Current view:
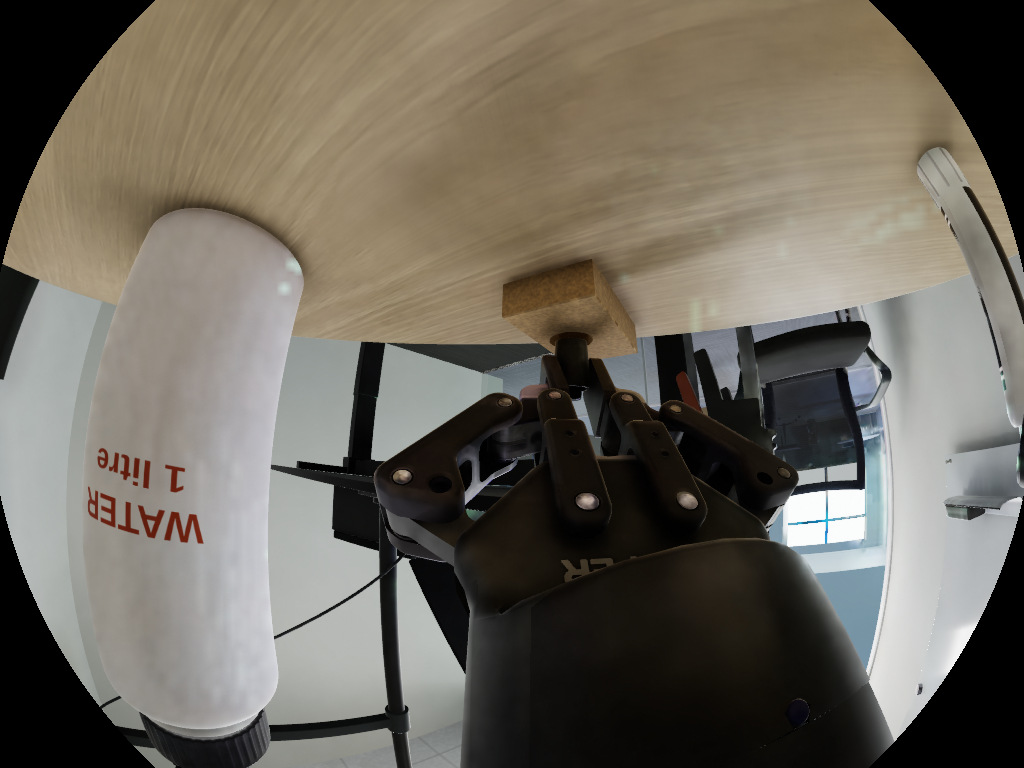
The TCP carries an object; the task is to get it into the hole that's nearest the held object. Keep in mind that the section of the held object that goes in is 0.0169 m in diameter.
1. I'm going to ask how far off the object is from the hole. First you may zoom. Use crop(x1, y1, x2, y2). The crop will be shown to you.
crop(500, 260, 650, 410)
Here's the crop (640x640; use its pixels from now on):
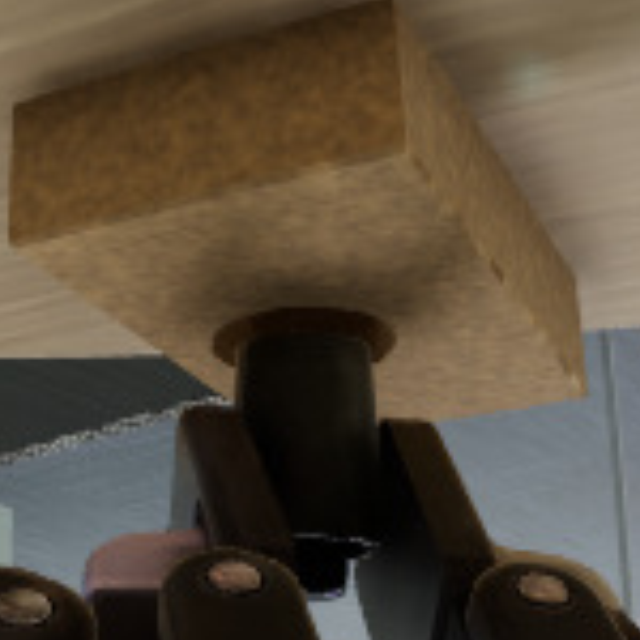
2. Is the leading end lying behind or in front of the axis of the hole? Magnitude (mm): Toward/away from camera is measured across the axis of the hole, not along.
10.3 mm in front
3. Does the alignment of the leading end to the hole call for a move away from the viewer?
Yes
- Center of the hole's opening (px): (303, 344)
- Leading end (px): (304, 350)
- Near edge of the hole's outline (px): (301, 306)
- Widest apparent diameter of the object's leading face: 136 px
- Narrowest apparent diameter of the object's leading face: 40 px
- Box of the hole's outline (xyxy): [211, 306, 396, 377]
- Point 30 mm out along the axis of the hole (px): (311, 582)
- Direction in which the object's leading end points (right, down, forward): [0.04, -0.98, 0.18]
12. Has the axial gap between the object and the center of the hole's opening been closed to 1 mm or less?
No
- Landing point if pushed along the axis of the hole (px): (302, 310)
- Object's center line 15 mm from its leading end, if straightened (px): (308, 474)
